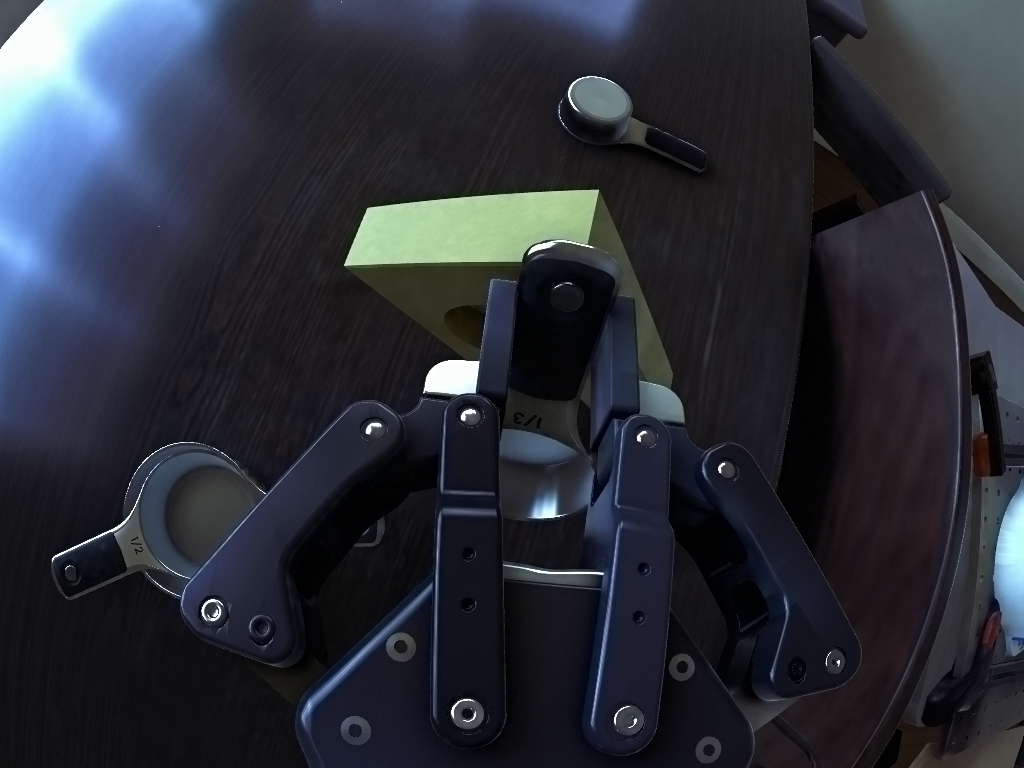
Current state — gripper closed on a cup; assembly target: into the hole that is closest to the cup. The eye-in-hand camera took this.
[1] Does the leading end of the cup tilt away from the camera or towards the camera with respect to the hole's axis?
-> away
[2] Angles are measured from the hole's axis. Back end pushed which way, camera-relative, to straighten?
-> Away from the camera.
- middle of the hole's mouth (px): (516, 338)
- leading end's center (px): (526, 422)
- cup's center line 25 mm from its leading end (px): (516, 474)
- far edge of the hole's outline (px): (512, 359)
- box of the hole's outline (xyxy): [443, 304, 590, 366]
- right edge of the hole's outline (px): (589, 357)
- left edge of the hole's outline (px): (443, 321)
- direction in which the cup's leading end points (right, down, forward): [0.17, -0.73, 0.67]
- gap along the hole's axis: 3.36 cm
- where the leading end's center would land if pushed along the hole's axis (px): (545, 345)
